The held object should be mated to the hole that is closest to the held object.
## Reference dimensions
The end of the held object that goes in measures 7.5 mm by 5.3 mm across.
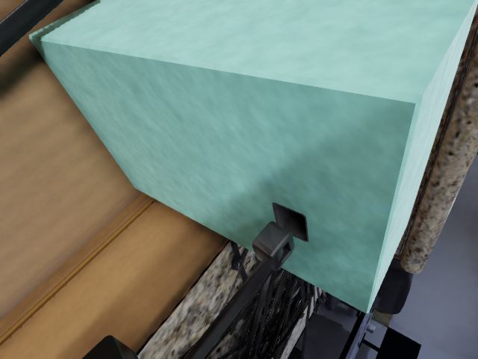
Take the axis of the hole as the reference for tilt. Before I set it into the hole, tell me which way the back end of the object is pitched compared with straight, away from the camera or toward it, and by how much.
Away from the camera by 3°
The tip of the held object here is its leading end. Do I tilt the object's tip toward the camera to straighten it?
No.
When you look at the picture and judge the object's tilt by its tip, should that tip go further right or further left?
The tip should go further left.
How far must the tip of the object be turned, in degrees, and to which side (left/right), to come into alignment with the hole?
3 degrees, left
